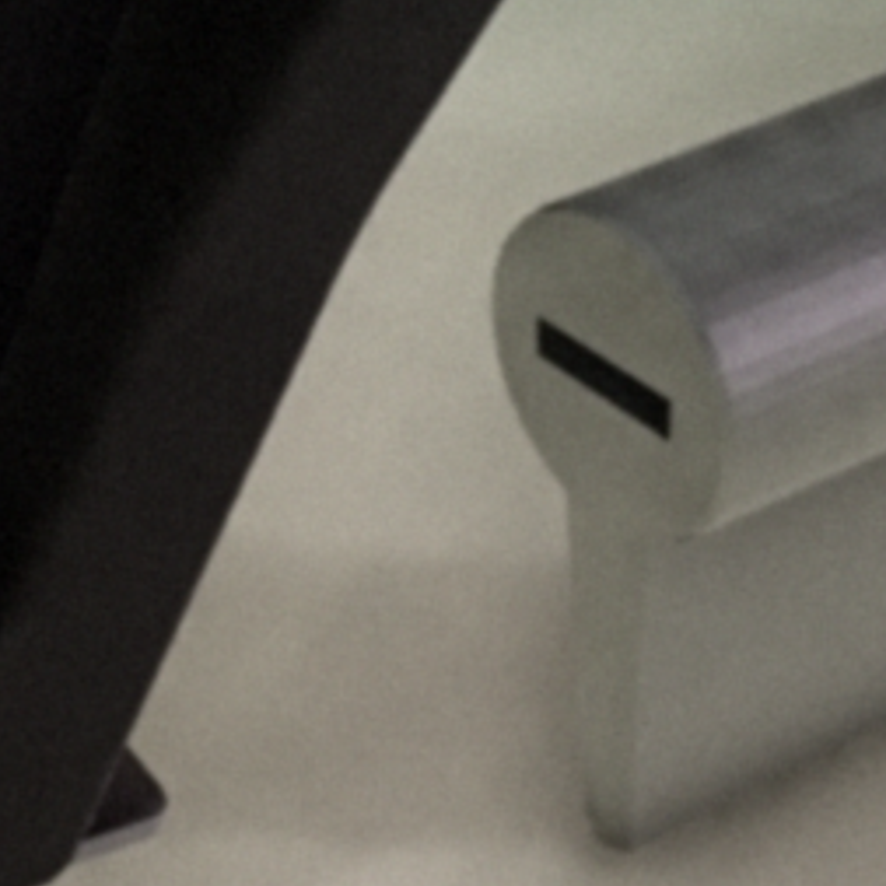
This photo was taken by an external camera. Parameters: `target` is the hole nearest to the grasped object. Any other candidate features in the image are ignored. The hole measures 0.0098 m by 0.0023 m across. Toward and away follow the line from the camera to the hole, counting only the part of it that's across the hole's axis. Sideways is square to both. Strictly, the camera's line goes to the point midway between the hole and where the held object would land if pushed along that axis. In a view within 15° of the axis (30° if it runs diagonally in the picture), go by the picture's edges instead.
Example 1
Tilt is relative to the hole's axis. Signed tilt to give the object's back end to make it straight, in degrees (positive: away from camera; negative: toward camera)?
+5°
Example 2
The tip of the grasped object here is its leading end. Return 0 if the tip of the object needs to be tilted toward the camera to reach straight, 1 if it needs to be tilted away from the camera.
0
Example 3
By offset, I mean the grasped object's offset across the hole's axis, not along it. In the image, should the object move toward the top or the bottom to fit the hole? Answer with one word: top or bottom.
top
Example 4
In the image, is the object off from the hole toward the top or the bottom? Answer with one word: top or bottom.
bottom
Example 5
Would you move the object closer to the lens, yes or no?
Yes
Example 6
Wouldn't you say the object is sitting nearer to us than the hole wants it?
No
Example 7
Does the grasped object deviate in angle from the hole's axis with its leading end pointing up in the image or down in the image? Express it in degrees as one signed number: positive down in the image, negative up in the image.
6
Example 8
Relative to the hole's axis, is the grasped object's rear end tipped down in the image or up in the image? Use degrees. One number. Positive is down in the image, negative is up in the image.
-6
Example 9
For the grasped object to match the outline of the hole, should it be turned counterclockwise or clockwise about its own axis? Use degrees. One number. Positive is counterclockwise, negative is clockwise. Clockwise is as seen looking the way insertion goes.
13
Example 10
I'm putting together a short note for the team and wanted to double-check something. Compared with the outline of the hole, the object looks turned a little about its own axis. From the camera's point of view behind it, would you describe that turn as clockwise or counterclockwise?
Clockwise
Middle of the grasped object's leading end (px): [128, 756]
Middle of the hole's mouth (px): [602, 377]
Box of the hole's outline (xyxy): [537, 314, 670, 442]
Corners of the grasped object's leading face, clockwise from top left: [85, 683], [178, 810], [173, 831], [81, 704]
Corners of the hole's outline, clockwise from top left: [537, 314], [670, 401], [669, 442], [537, 354]
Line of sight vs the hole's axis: 57°
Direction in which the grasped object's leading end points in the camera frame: [0.87, -0.16, 0.47]
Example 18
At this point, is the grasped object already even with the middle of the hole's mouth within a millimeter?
No
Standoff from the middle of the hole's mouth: 28.3 mm
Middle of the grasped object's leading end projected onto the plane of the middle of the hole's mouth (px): [607, 540]
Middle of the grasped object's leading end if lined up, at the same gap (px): [110, 584]
